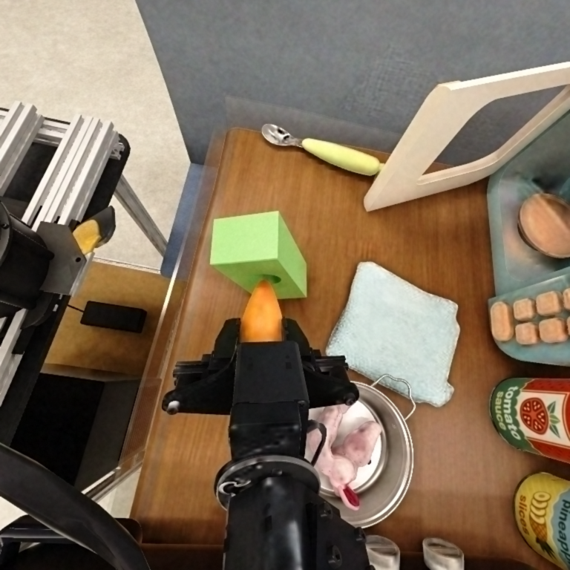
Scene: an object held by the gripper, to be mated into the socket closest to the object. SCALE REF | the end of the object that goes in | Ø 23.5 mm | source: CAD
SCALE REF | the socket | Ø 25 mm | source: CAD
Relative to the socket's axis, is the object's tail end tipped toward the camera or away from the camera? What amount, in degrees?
away, 1°
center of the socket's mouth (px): x=265, y=279
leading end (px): x=264, y=279
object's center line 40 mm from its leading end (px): x=262, y=334
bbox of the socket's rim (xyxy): [248, 274, 281, 284]
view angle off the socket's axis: 72°
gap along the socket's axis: 2.7 mm
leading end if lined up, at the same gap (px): x=264, y=282
